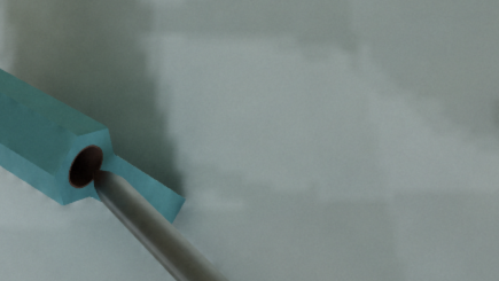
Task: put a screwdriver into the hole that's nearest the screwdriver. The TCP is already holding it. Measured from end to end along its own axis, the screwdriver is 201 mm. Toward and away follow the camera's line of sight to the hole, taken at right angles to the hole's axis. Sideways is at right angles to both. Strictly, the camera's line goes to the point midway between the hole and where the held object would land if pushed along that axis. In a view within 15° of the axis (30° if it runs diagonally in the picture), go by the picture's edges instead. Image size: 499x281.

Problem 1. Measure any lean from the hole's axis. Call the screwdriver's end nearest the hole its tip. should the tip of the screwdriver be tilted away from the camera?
no
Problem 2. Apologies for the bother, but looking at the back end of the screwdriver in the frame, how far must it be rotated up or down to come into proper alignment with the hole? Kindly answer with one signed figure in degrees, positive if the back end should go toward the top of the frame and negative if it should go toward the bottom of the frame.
+9°
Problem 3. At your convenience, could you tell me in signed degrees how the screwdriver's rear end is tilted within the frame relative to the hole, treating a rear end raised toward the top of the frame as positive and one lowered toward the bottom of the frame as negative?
-9°
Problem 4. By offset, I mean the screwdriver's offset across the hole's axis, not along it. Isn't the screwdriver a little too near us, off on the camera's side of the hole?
No
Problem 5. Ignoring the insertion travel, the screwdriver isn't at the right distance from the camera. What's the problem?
It's too far from the camera.
